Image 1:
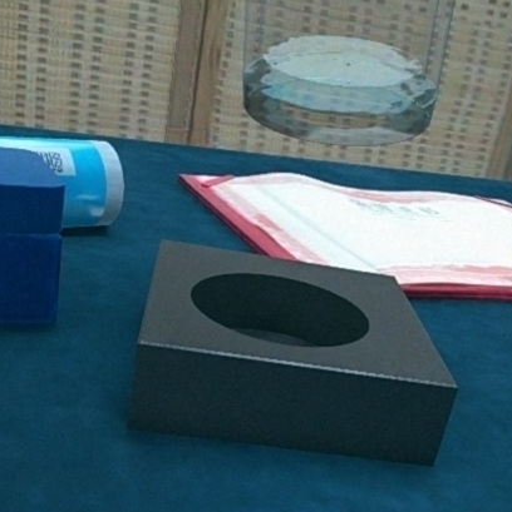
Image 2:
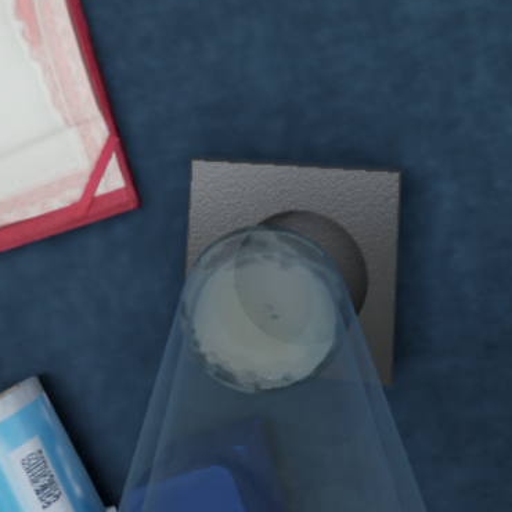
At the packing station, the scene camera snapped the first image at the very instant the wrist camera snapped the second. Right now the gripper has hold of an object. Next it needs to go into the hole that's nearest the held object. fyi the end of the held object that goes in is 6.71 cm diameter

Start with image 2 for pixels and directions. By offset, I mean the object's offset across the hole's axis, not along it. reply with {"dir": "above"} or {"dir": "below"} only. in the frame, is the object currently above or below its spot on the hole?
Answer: {"dir": "above"}
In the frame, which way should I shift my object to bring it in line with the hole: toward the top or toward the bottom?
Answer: bottom
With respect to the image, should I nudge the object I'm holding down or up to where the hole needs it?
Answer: down
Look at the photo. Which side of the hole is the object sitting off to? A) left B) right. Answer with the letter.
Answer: A
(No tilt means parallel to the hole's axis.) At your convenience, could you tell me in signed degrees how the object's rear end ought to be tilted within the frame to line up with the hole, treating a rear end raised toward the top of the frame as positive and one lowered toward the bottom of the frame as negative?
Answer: +8°
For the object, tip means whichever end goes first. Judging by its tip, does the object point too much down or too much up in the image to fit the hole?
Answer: up
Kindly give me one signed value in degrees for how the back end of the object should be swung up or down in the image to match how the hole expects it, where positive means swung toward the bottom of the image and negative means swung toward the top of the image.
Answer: -8°
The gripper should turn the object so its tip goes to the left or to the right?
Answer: So the tip goes to the right.
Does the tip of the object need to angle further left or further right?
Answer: Further right
